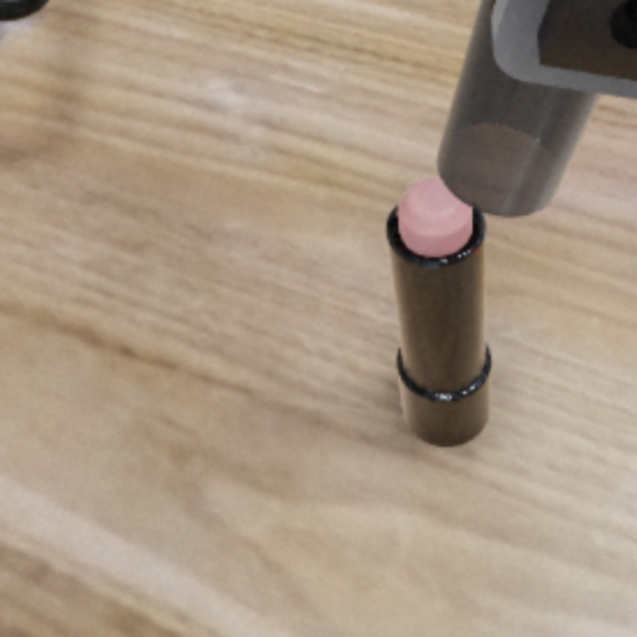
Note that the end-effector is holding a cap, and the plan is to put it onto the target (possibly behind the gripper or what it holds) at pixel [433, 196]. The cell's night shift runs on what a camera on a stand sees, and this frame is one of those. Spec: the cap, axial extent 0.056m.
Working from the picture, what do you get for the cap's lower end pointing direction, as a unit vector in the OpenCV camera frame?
[-0.11, 0.57, 0.81]
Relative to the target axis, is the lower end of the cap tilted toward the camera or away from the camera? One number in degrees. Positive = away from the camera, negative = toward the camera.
0
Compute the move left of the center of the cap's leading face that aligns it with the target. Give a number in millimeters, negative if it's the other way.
9.7
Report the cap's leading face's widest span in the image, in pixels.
127
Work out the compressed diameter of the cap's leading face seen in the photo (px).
90
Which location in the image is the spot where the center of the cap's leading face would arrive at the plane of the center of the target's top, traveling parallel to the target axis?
(498, 191)
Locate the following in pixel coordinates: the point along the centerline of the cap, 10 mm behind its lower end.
(517, 118)
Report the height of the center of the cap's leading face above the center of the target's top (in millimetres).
5.1
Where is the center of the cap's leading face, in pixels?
(498, 168)
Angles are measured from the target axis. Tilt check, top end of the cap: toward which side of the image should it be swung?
Left
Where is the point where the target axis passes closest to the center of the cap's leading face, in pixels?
(432, 173)
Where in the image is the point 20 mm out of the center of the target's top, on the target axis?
(428, 96)
